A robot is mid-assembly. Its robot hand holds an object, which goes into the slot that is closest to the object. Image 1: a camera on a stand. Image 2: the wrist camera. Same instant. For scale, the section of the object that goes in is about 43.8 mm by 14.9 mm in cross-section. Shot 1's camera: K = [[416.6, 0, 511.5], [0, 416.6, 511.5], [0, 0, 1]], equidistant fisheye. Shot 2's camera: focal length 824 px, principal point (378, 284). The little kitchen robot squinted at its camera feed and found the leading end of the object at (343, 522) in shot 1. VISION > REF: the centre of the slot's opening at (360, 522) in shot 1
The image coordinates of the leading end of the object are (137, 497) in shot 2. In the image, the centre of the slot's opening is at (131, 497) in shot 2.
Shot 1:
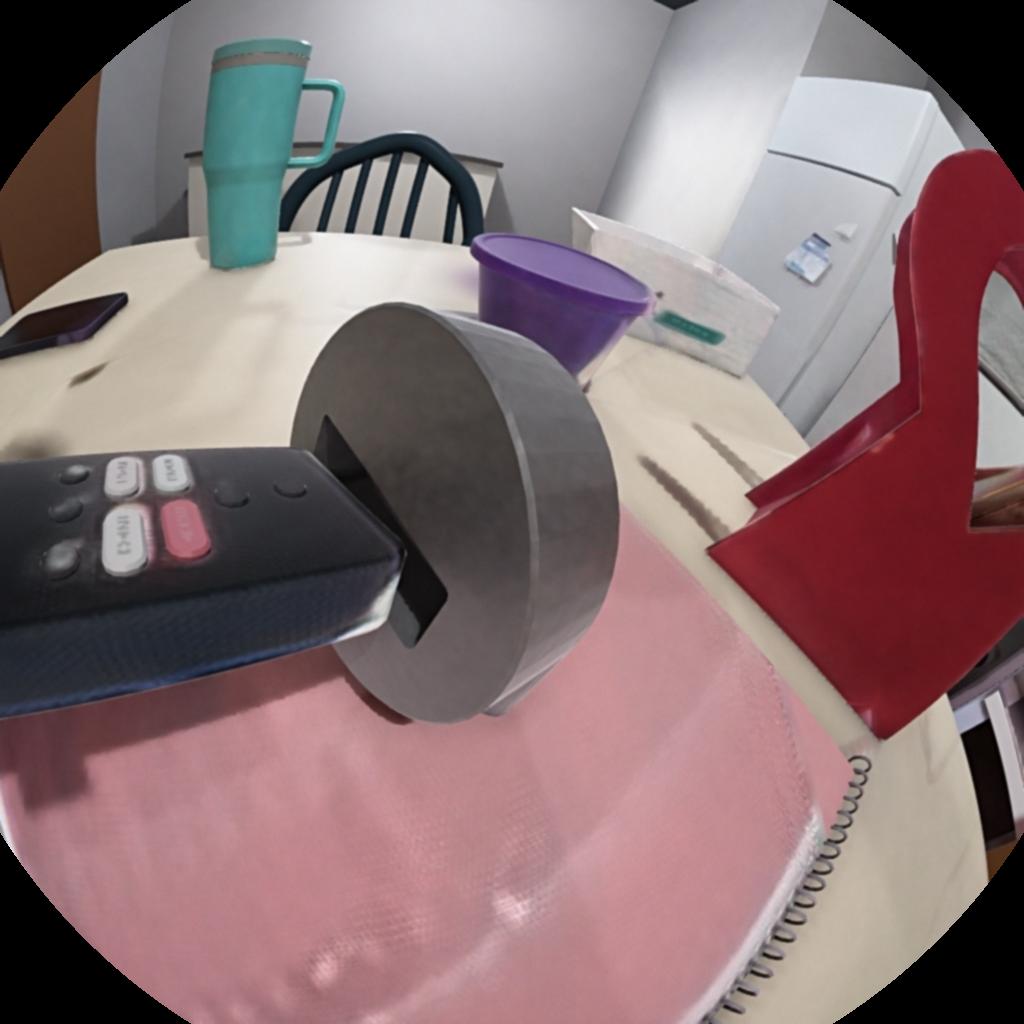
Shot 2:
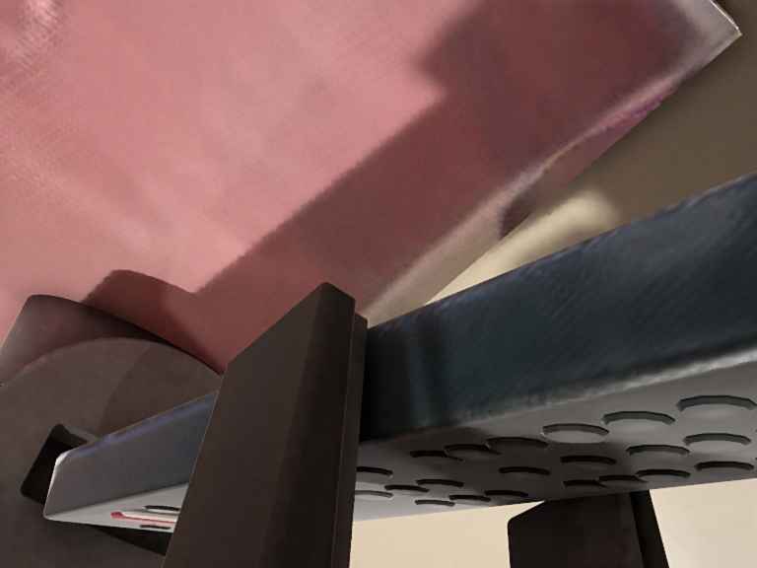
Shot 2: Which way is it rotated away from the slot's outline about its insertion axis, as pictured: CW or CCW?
CCW
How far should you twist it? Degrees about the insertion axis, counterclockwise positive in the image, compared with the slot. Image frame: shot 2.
-15.9
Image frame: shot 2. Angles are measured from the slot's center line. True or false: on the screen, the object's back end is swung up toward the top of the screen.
False
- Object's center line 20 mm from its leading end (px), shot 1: (237, 535)
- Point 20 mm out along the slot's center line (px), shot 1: (258, 540)
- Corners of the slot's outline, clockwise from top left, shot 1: (326, 408), (452, 591), (411, 656), (306, 480)
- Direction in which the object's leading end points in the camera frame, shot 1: [0.63, -0.09, 0.77]
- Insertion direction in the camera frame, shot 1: [0.63, -0.13, 0.76]
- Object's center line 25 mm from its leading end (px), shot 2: (182, 487)
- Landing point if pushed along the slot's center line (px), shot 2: (132, 499)
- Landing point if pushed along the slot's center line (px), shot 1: (359, 520)
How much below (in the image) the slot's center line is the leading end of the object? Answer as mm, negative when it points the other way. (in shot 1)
-1
